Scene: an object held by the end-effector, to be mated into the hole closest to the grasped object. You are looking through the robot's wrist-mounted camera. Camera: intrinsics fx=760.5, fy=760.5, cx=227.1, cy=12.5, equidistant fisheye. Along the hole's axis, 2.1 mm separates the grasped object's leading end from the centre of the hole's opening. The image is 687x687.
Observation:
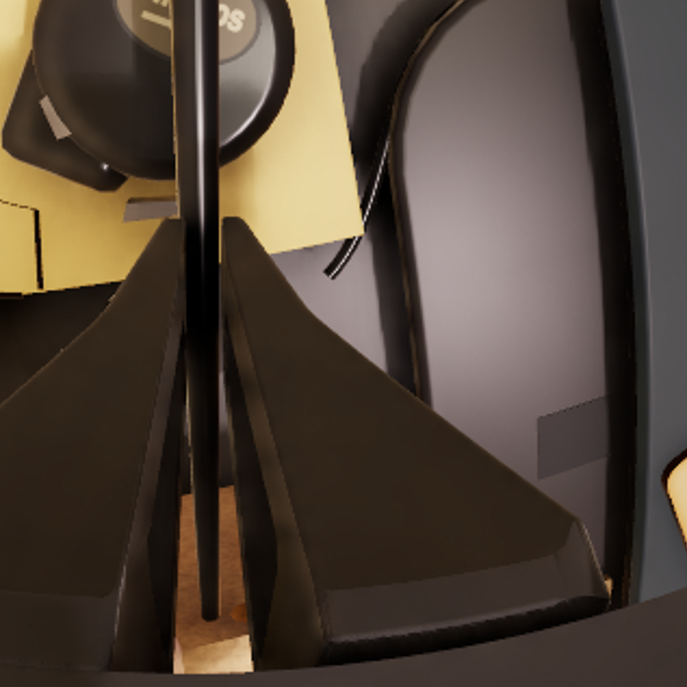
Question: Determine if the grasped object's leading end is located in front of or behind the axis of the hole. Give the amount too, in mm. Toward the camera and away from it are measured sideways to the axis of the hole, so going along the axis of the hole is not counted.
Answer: In front, 2.3 mm
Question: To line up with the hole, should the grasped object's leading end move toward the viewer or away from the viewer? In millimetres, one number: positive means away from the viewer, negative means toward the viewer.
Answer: 2.3
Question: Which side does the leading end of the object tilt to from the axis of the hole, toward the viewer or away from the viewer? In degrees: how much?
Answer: Away, 3.1°
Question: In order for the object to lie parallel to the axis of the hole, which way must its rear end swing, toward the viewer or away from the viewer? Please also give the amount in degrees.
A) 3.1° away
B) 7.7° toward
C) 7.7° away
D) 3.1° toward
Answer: A
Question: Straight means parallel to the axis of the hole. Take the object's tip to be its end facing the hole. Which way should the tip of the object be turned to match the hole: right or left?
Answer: Right
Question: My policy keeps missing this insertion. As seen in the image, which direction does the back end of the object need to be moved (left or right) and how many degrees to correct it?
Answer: Left, 4.1 degrees
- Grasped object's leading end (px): [210, 615]
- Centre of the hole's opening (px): [247, 612]
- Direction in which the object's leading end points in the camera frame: [0.01, 1.00, -0.03]
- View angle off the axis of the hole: 49.5°
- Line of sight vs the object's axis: 46.4°
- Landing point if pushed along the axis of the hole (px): [211, 623]
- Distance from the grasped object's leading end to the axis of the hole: 7.2 mm
